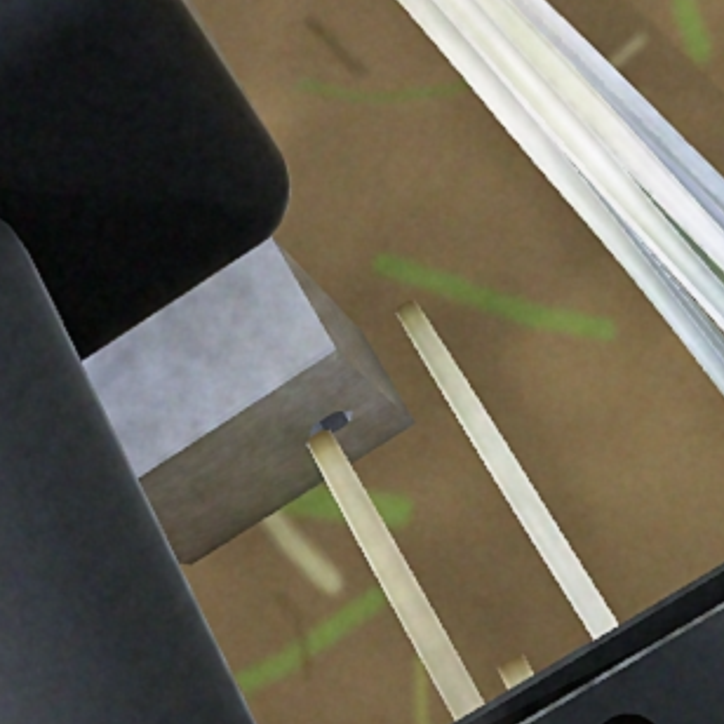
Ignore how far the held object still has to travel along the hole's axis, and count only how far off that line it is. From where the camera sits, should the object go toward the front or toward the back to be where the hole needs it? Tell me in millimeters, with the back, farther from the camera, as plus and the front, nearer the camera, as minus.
+4 mm

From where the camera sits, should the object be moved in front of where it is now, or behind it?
behind

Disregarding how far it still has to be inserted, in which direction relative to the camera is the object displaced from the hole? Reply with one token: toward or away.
toward

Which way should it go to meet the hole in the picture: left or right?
Right

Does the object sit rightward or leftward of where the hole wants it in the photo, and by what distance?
Leftward, 3 mm
